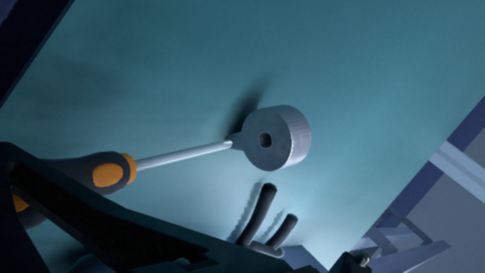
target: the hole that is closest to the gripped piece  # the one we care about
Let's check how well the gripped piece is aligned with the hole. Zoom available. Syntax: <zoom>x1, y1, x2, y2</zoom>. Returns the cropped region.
<zoom>180, 60, 300, 180</zoom>
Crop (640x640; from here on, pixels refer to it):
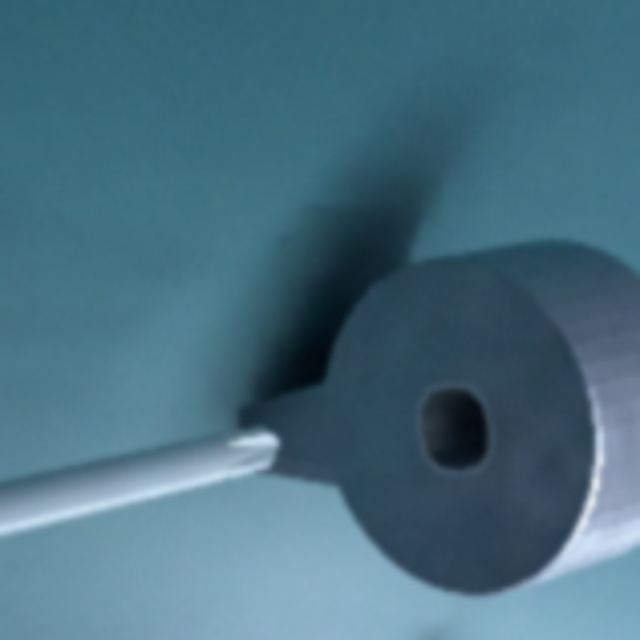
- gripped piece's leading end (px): (273, 443)
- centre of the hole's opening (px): (454, 429)
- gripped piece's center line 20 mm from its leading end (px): (161, 470)
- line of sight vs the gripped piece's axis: 30°
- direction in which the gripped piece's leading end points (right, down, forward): [0.47, -0.10, 0.88]
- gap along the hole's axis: 19 mm
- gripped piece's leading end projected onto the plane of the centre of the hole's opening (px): (397, 413)
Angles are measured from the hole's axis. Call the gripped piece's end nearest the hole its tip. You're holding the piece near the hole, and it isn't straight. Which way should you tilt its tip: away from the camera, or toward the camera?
toward
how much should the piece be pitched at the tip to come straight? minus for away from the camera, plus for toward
+11°
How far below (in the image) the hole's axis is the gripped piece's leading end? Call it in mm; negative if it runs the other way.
-3
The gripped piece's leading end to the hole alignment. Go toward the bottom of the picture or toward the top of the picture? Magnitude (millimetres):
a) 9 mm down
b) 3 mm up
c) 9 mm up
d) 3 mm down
d
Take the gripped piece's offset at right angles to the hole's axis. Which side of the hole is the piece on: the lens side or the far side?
the far side
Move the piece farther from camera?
No
